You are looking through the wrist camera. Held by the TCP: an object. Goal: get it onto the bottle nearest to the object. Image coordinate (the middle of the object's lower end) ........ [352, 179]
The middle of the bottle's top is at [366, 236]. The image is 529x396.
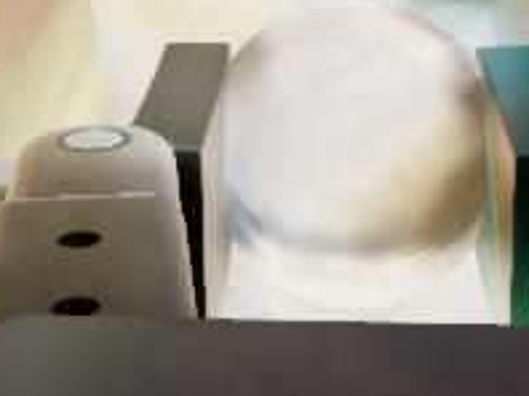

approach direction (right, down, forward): [-0.01, 0.42, 0.91]
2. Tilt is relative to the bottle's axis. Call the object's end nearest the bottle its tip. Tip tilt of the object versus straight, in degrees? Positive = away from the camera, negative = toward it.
+5°
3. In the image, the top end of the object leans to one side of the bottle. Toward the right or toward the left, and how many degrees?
Toward the left, 2°
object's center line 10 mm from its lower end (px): [354, 143]
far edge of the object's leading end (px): [374, 55]
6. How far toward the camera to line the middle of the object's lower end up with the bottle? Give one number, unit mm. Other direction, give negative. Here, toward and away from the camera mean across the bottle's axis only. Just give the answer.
+4.7
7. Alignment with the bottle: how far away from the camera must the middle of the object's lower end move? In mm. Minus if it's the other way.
-4.7
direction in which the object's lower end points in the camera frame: [0.04, 0.36, 0.93]
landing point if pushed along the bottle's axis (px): [350, 191]
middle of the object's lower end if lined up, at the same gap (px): [368, 224]
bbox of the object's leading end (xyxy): [216, 54, 490, 312]
